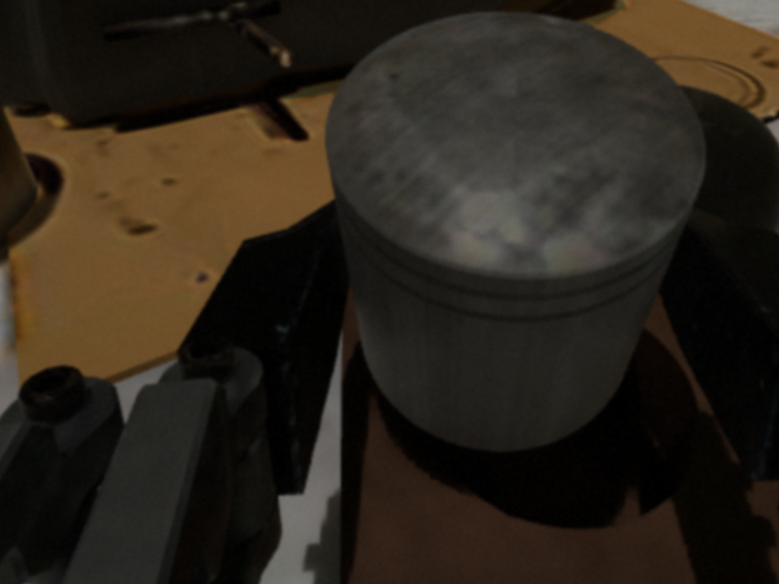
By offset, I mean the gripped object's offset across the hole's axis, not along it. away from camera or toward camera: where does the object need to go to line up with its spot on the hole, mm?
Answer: toward camera, 6 mm
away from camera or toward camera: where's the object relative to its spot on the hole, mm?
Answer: away from camera, 6 mm
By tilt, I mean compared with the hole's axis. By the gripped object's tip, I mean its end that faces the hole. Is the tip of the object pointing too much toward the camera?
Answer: No
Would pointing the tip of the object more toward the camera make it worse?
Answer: No
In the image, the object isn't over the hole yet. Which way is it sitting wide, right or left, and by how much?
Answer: Left, 14 mm
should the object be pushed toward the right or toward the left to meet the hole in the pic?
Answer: toward the right
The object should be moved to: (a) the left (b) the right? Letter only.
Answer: b
